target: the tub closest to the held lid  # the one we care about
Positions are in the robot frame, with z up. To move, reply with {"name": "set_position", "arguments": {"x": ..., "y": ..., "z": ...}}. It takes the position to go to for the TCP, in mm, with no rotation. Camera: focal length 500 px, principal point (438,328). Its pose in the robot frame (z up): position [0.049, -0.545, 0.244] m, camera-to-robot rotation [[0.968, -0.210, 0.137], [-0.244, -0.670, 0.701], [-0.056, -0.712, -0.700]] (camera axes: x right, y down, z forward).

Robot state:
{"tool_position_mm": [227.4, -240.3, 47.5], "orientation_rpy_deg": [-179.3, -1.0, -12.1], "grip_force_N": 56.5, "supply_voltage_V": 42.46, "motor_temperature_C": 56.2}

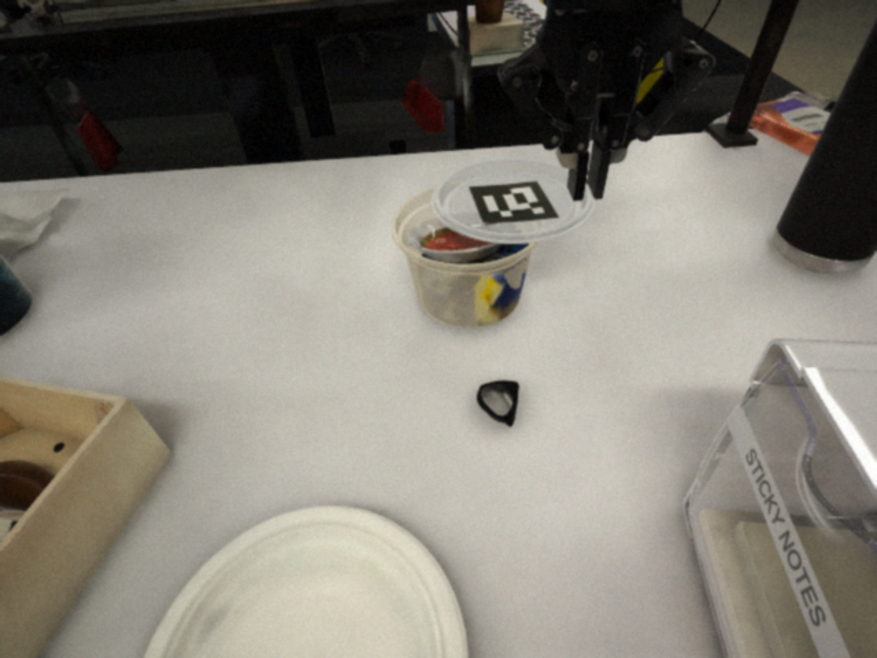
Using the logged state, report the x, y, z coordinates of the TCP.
[227.4, -240.3, 47.5]
